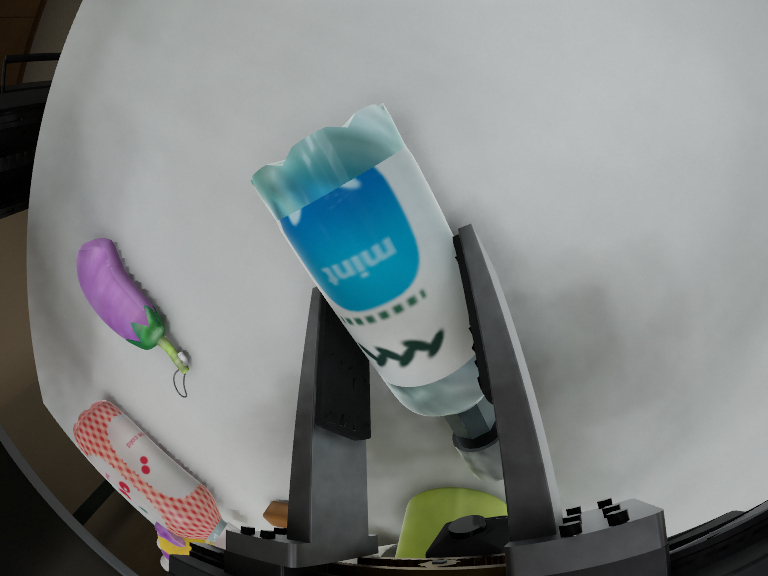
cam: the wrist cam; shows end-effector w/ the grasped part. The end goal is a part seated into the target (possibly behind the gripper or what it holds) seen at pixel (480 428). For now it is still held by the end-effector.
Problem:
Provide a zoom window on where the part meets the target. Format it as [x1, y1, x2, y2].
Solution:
[340, 230, 590, 480]
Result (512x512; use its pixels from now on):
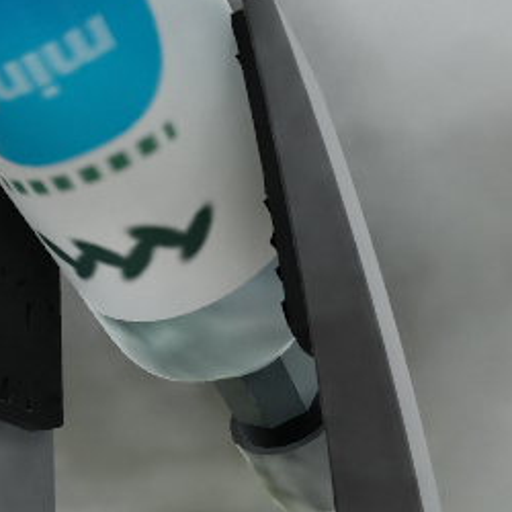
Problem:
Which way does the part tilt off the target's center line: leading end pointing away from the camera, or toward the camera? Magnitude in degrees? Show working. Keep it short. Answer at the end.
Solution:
If it were straight, the part would be seen about 50° from end-on
It's seen about 42° from end-on
Its back end leans 50 - 42 = 8° toward the camera, so its leading end points away from the camera
So: 8° away
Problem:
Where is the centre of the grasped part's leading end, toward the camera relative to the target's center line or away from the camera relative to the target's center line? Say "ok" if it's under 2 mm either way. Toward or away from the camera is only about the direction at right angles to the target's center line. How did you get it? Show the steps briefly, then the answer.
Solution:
Leading end at (275, 387), target at (286, 406)
Gap along the axis ≈ 4.6 mm
Pushed straight in, it lands at (283, 402)
Its miss has a component of 5.0 px away from the camera
Scale that way ≈ 3.25 px/mm
Offset = 5.0 / 3.25 = 1.5 mm
So: ok
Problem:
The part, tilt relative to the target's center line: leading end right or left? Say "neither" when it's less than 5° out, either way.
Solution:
neither
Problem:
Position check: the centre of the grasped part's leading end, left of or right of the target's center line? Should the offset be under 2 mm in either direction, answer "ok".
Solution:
ok
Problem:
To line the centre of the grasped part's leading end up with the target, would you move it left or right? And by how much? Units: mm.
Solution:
0.2 mm right
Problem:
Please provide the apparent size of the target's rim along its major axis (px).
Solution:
108
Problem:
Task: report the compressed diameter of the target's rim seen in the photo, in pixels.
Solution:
69
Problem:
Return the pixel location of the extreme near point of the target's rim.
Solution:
(304, 438)
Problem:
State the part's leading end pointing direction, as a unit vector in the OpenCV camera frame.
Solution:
[0.47, 0.80, 0.38]
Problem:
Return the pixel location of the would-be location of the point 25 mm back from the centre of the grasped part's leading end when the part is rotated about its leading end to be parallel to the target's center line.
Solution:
(222, 294)
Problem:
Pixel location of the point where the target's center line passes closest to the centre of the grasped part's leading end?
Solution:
(278, 391)
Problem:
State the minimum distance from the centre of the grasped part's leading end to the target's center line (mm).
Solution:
1.6
